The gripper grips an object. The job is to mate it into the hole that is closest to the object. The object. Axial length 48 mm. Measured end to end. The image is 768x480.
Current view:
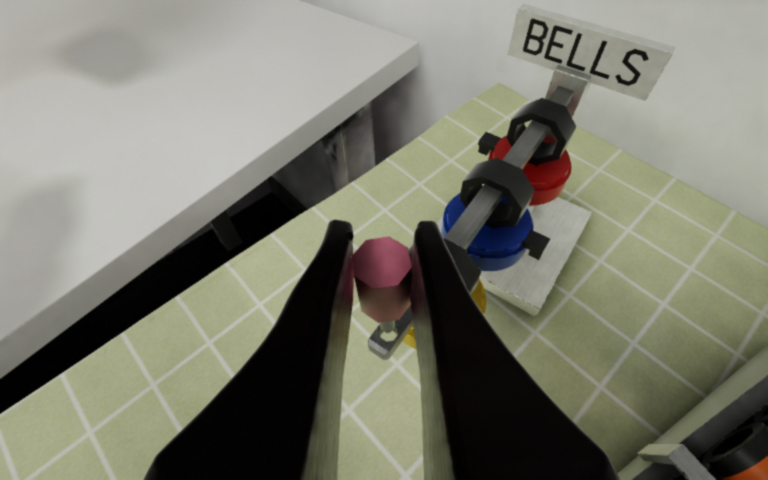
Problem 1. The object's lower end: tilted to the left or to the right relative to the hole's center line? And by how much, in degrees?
1 deg right
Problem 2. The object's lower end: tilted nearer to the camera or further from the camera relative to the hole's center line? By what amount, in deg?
1 deg further
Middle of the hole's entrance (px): (388, 331)
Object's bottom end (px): (387, 330)
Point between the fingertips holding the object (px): (382, 243)
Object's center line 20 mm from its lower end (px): (385, 306)
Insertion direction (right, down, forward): [0.03, 0.57, 0.82]
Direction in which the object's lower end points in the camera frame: [0.04, 0.55, 0.83]
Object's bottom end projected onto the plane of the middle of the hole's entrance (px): (387, 333)
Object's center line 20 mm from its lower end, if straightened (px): (386, 305)
